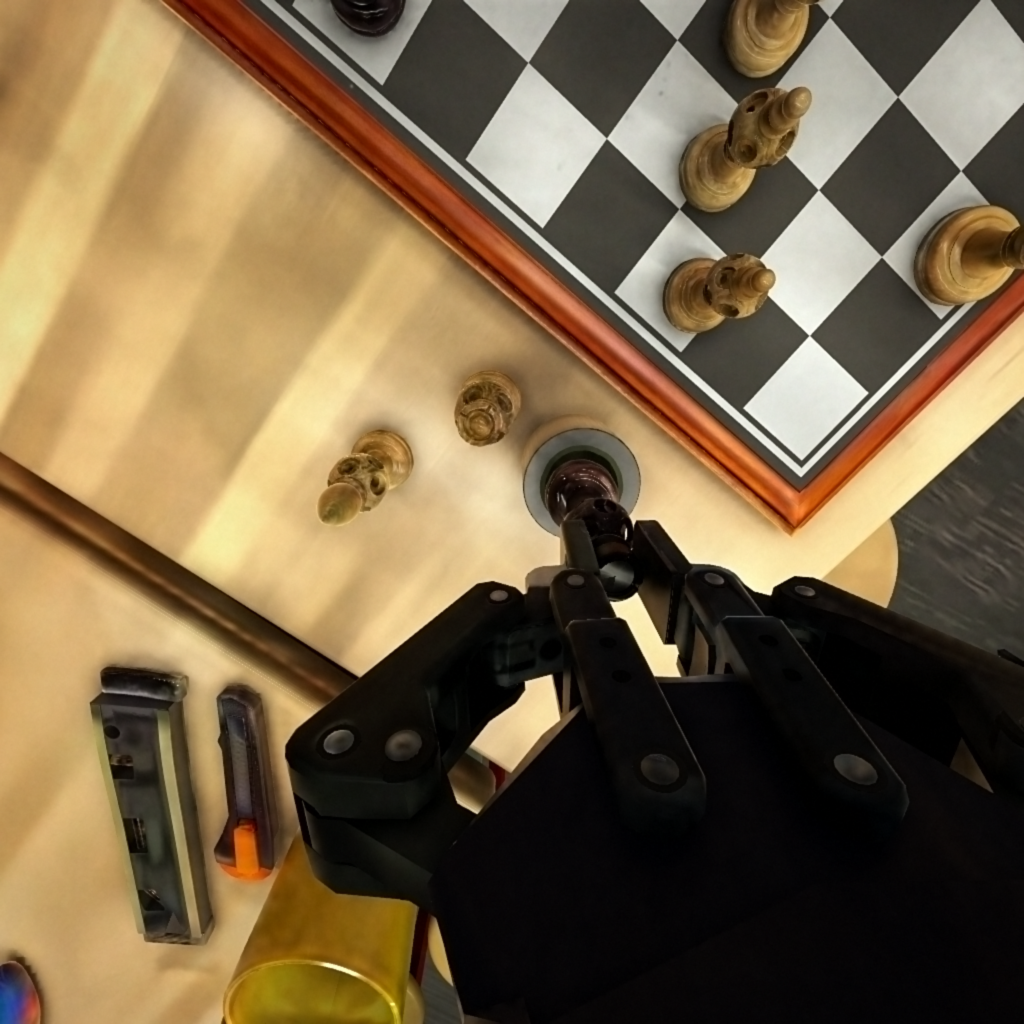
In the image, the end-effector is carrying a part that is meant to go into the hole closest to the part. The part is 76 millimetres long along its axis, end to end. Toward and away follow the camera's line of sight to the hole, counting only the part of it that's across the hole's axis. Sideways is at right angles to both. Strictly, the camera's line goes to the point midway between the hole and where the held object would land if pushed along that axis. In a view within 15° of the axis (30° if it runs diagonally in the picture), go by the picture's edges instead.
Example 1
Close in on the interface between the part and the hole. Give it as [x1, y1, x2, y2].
[470, 430, 650, 610]
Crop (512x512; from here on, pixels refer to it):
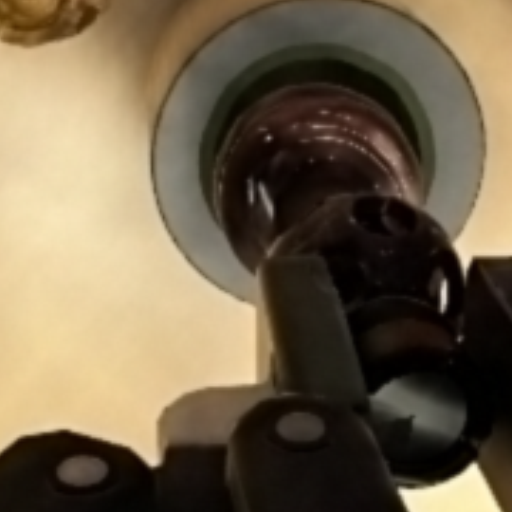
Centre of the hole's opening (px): (318, 161)
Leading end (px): (313, 180)
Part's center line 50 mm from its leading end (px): (374, 307)
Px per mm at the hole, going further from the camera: 6.2
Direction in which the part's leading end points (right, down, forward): [-0.02, -0.33, 0.94]
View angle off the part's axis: 19 degrees
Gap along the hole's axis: 6 mm
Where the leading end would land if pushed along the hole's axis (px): (308, 168)
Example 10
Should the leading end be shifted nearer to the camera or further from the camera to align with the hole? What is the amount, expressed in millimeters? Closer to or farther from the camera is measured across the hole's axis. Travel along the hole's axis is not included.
0 mm
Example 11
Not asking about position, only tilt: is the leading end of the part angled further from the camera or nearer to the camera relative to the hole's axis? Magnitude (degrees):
Nearer, 1 degree
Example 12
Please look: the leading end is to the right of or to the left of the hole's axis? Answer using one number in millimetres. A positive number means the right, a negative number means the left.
-2
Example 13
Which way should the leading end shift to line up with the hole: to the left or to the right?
Right
